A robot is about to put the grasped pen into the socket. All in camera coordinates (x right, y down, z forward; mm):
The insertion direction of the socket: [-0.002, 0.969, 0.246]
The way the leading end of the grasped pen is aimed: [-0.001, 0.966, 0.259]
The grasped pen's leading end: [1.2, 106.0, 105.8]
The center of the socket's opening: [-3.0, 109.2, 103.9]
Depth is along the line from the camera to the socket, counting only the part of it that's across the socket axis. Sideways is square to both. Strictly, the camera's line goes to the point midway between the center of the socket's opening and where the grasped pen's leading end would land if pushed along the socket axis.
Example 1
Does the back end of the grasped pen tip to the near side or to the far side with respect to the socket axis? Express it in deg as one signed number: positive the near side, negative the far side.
+1

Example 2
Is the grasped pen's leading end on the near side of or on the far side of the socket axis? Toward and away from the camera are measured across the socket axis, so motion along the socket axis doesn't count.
Far side

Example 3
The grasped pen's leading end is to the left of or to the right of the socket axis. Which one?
Right
